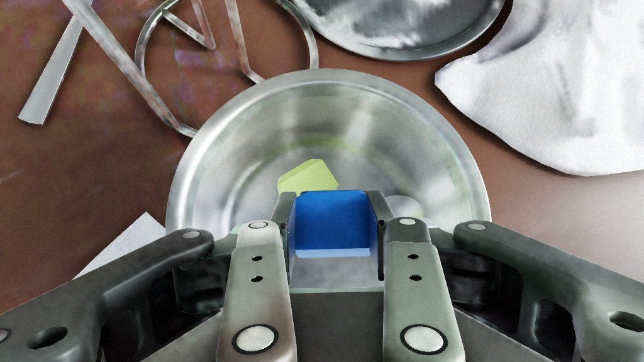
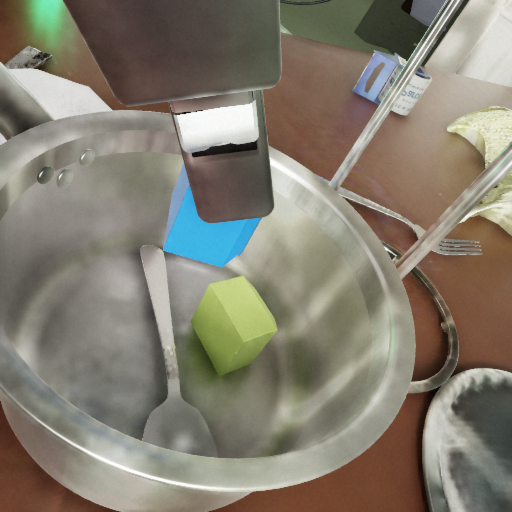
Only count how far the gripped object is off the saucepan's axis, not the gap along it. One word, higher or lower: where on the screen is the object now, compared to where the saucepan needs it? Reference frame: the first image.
lower
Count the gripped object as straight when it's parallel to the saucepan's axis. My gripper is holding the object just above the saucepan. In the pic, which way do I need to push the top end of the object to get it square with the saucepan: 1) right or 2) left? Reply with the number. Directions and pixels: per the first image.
1
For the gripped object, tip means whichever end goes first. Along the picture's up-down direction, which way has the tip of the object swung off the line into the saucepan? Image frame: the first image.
Downward
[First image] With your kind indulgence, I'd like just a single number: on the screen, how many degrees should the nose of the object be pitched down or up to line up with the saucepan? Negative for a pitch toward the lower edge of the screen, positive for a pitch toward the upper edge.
+2°
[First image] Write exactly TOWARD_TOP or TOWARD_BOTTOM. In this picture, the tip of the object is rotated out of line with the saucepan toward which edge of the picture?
TOWARD_BOTTOM
